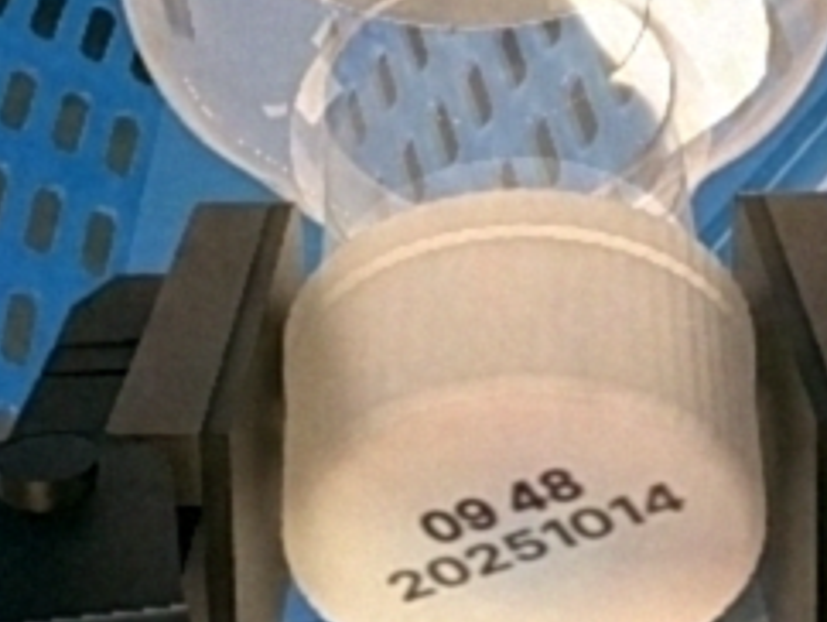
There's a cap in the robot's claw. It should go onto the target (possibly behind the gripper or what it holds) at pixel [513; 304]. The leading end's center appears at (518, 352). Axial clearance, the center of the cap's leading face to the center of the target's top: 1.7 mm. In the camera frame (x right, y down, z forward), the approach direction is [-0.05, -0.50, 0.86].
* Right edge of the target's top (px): (705, 289)
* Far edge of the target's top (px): (522, 440)
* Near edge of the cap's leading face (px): (506, 186)
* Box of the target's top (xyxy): [320, 155, 702, 439]
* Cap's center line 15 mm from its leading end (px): (525, 553)
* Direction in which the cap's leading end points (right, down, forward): [-0.02, -0.57, 0.82]
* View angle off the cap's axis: 50 degrees
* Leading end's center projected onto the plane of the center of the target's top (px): (517, 332)
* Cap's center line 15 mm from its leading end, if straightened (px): (532, 539)
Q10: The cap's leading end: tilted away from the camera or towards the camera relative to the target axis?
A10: Towards
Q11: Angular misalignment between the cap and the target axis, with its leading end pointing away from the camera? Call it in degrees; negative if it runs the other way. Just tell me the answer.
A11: -4
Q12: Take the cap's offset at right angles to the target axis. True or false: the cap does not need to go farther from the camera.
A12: True
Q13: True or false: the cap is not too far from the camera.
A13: False
